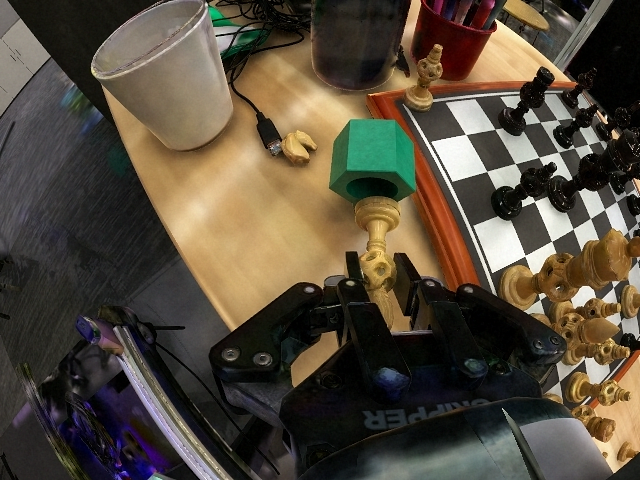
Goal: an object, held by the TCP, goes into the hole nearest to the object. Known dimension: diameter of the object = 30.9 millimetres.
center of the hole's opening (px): (372, 190)
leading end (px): (377, 210)
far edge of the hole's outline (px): (371, 200)
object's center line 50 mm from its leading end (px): (375, 281)
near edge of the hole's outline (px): (372, 177)
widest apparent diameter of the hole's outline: 52 px
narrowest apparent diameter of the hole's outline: 23 px
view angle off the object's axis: 55.8 deg
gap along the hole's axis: 4 mm
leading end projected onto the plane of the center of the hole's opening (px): (378, 204)
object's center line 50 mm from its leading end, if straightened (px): (373, 285)
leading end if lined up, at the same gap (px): (371, 195)
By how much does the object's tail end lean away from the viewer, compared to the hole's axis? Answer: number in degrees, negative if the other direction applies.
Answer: -11.8
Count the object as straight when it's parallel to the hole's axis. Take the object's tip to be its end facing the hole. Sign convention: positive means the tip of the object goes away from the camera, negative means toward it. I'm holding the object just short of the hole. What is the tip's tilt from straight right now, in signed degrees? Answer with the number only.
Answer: 11.8
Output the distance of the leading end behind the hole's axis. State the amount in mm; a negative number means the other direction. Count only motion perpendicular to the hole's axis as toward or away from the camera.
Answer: 22
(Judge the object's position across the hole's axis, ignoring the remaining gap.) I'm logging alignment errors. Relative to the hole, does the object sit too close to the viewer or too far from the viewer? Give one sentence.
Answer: It sits too far from the viewer.
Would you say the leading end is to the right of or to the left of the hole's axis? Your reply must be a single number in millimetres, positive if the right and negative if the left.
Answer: 4
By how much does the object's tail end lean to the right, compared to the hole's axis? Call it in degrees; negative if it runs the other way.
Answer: 1.0
